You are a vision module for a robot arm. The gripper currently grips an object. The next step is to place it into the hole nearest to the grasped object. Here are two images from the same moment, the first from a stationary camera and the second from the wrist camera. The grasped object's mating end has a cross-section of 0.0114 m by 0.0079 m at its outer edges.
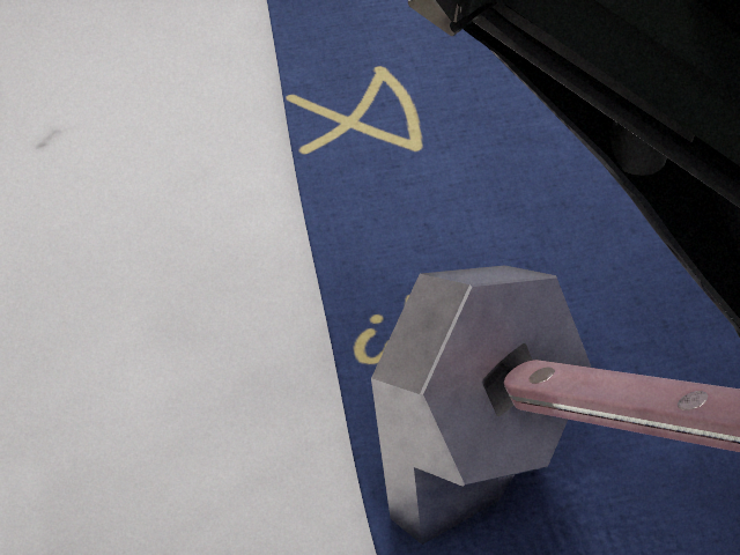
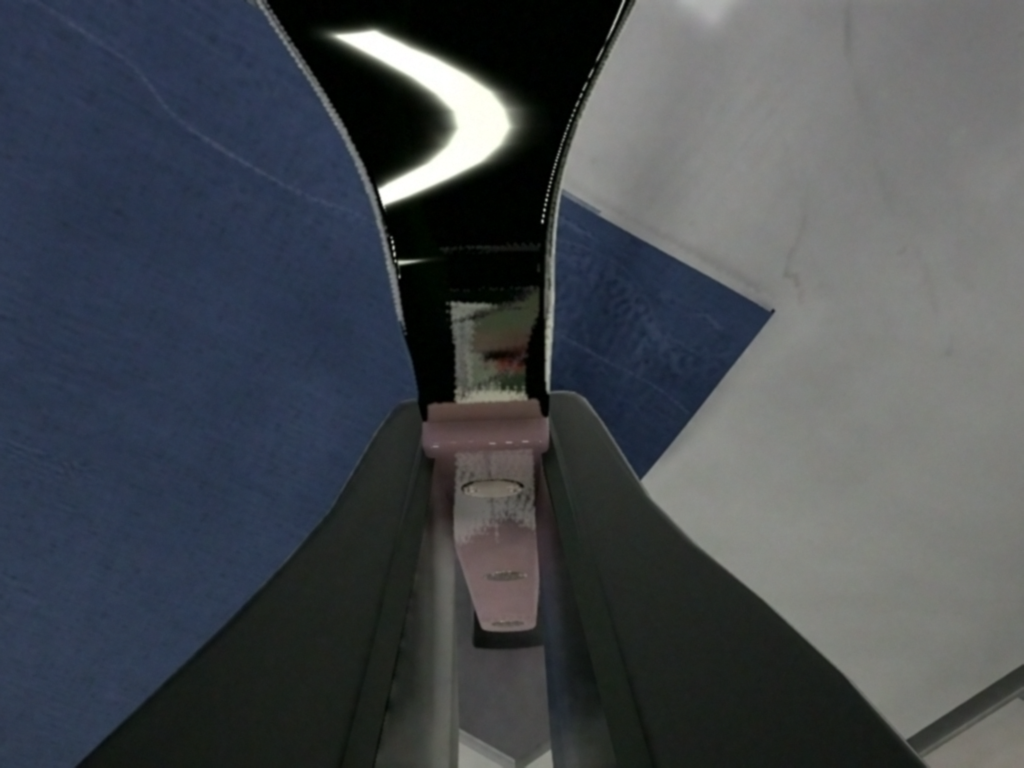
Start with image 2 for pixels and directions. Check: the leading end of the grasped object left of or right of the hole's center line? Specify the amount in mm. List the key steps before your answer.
Leading end at (508,614), hole at (509,618)
Gap along the axis ≈ 1.0 mm
Pushed straight in, it lands at (508,615)
Its miss has a component of 0.9 px left
Scale that way ≈ 4.7 px/mm
Offset = 0.9 / 4.7 = 0.2 mm
Answer: left, 0.2 mm

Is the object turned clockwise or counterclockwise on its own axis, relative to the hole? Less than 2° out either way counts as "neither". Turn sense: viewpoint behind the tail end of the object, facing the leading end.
neither

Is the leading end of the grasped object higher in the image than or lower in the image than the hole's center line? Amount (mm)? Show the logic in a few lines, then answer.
Leading end at (508,614), hole at (509,618)
Gap along the axis ≈ 1.0 mm
Pushed straight in, it lands at (508,615)
Its miss has a component of 3.4 px up in the image
Scale that way ≈ 4.7 px/mm
Offset = 3.4 / 4.7 = 0.7 mm
Answer: higher, 0.7 mm

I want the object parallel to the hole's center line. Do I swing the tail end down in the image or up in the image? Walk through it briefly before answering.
Leading end at (508,614)
50 mm back along its center line: (502,562)
If it were straight, that would be at (505,531)
The difference has a component of 30.7 px down in the image
At about 5.93 px/mm, that's 30.7 / 5.93 = 5.2 mm
Its tail end leans asin(5.2 / 50) = 6° that way, so its leading end points up in the image
Answer: up

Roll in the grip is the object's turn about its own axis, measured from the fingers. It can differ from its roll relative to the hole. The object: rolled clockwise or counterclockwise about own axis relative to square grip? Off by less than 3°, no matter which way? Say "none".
none

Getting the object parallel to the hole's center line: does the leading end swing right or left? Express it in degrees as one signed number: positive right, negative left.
-1
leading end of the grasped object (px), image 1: (515,382)
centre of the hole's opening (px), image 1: (511,379)
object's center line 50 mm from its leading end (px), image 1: (670,408)
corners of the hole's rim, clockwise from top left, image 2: (470,590), (545,587), (549,647), (472,650)
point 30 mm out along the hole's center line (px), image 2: (508,575)
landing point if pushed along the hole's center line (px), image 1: (512,381)
